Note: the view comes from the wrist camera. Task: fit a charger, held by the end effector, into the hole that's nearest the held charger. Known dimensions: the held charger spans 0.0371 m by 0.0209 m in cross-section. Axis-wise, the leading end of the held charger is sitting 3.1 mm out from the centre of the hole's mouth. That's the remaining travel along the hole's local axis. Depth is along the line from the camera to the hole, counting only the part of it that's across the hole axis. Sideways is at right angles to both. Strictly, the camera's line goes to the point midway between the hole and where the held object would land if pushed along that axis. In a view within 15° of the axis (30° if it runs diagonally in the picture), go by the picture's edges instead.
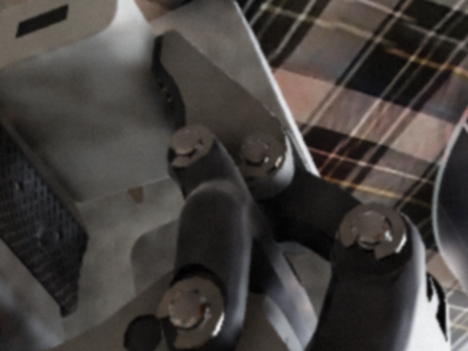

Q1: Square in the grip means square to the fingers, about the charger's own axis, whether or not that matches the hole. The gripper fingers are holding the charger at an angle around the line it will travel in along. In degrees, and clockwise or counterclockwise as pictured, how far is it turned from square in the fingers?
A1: 7 degrees, clockwise
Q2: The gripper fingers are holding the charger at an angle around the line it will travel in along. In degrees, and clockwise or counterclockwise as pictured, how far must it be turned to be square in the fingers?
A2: 7 degrees, counterclockwise
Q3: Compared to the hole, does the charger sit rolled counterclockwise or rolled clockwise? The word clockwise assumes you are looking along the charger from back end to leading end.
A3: clockwise
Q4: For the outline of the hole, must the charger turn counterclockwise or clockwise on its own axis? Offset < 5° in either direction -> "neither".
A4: counterclockwise
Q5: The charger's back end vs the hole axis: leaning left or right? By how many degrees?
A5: 1° right
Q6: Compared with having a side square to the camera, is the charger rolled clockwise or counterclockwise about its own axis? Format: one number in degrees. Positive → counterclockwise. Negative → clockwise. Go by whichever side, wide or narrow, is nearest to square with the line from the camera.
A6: -28
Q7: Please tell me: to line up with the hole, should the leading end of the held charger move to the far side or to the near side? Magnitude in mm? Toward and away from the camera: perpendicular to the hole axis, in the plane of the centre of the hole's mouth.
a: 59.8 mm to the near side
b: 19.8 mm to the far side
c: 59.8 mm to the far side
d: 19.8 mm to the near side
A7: d
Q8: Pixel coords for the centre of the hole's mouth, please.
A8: [204, 250]
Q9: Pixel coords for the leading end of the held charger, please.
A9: [162, 189]
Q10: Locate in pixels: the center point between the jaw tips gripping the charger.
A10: [97, 78]
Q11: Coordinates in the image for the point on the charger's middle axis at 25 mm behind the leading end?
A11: [120, 130]
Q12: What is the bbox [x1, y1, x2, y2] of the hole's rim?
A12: [127, 180, 293, 325]
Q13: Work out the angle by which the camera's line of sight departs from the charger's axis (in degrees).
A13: 43
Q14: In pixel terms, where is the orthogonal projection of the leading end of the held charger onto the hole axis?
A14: [199, 243]
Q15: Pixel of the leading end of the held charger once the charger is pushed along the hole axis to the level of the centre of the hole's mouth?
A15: [167, 196]
